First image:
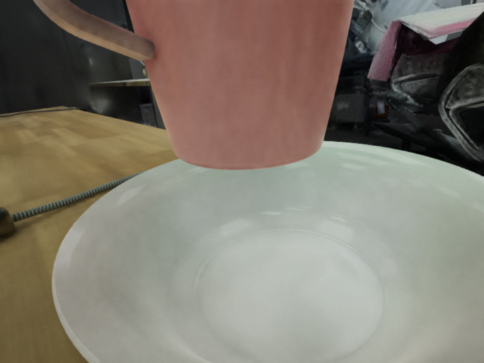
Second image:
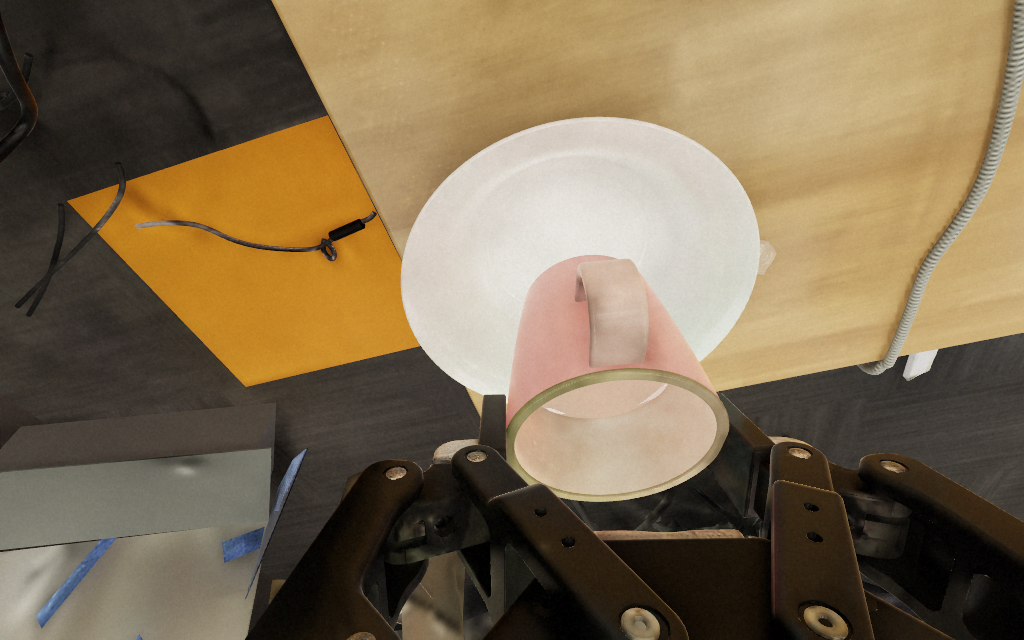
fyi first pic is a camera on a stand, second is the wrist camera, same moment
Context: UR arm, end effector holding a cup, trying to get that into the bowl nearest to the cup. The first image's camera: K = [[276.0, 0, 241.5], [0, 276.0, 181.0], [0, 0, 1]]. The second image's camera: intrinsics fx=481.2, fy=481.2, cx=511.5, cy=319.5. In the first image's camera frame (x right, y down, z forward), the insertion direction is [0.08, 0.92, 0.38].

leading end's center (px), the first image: (247, 146)
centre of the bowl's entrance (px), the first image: (282, 192)
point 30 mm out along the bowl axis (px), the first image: (279, 116)
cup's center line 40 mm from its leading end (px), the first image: (241, 13)
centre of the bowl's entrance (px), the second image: (578, 299)
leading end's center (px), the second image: (585, 304)
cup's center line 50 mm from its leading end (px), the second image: (605, 403)
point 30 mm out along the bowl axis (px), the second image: (588, 344)
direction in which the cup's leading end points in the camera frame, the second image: [-0.02, -0.66, 0.75]
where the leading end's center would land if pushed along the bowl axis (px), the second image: (578, 272)
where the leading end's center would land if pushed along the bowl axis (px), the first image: (252, 203)

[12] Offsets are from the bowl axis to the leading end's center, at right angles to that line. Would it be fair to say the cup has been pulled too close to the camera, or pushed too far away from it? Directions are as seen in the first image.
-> pulled

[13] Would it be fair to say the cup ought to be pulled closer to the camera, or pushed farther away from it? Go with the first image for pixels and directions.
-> pushed

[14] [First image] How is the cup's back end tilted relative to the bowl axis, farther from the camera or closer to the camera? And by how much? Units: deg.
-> closer, 0.1 degrees

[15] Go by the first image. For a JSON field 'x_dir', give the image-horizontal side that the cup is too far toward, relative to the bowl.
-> left

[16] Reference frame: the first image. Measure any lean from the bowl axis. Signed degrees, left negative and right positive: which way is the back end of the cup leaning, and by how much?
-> +1.7°

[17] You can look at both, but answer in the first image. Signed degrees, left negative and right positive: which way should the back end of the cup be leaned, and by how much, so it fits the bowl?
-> -1.7°

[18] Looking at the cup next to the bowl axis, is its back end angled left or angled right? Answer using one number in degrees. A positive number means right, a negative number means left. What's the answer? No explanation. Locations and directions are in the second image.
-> -1.2
